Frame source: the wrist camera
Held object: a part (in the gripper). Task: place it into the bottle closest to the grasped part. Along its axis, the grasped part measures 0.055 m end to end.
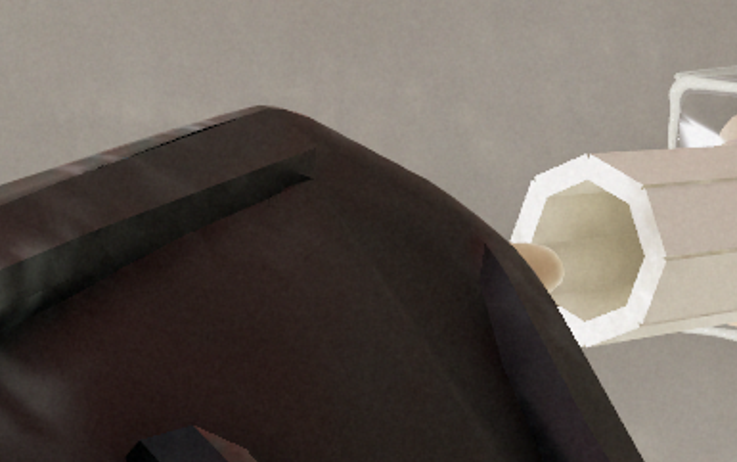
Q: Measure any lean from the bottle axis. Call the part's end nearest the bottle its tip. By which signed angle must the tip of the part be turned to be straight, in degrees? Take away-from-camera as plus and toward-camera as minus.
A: -19°
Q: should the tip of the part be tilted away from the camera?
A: no
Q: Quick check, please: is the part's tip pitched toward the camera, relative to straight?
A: No
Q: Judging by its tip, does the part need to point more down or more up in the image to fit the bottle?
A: down
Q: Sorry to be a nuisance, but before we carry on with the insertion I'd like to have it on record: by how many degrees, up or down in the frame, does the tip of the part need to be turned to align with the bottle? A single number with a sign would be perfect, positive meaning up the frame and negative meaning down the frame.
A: -8°
